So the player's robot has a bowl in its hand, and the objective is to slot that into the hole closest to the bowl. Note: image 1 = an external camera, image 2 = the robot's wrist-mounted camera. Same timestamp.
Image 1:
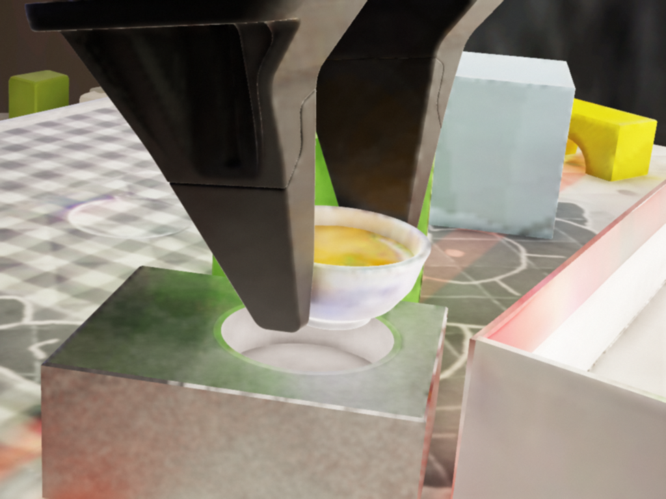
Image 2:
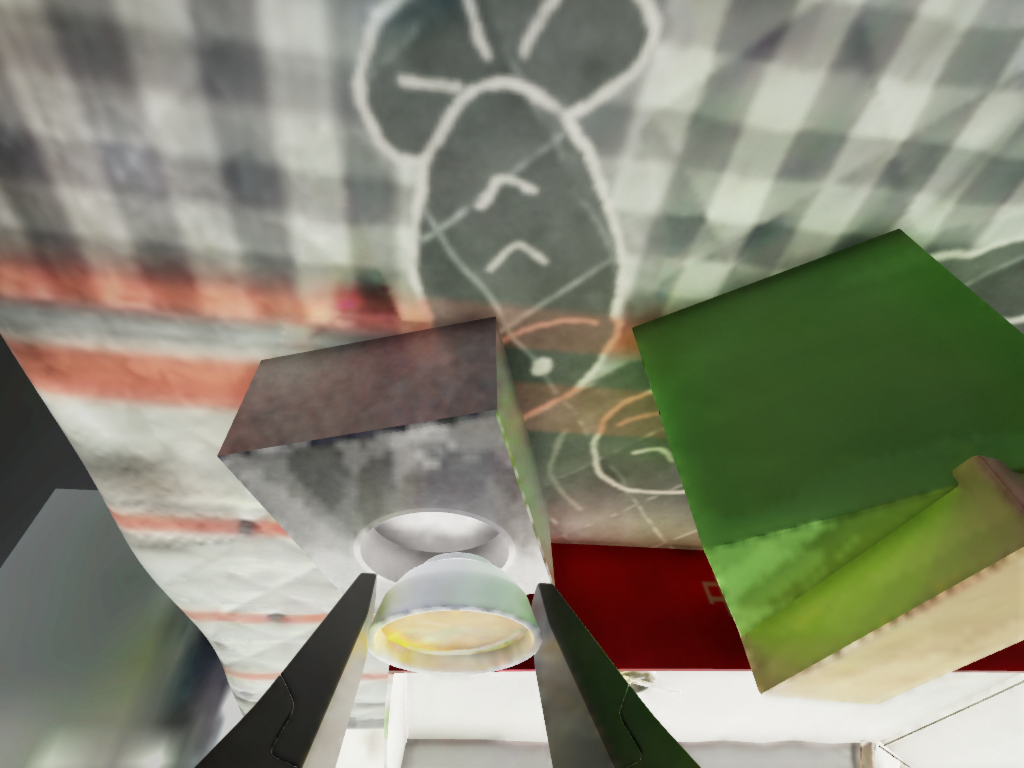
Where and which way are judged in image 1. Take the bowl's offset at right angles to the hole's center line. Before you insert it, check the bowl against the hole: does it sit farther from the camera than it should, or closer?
Farther
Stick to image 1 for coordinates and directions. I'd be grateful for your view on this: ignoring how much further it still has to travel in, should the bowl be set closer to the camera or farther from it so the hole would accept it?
closer
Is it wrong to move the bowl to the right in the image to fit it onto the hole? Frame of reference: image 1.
Yes
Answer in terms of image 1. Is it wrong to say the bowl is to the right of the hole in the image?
No
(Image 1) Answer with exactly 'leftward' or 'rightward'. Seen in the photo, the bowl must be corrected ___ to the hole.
leftward
